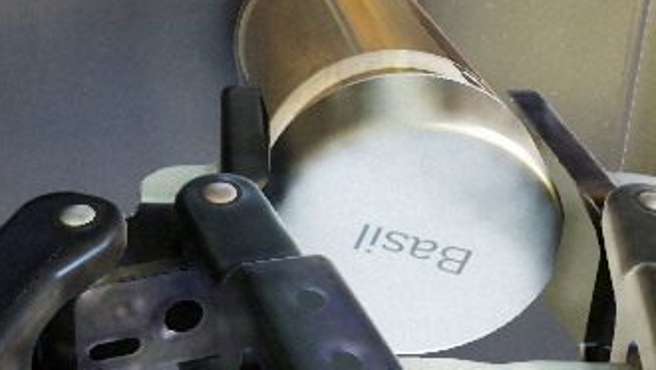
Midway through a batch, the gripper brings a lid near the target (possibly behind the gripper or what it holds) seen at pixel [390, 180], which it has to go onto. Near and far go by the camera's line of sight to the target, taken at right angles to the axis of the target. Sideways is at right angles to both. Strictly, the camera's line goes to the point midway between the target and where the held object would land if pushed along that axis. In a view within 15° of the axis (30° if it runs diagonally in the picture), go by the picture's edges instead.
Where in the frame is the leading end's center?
(397, 190)
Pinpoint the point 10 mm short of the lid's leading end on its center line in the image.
(408, 232)
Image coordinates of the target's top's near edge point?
(338, 69)
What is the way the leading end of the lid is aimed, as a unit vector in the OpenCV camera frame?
[0.03, -0.46, 0.89]
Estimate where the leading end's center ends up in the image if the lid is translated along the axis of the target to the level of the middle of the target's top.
(391, 178)
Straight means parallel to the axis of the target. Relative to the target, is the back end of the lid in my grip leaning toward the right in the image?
No
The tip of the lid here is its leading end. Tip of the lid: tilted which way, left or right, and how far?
6° to the right
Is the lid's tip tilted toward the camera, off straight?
Yes.
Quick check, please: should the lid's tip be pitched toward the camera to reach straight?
No
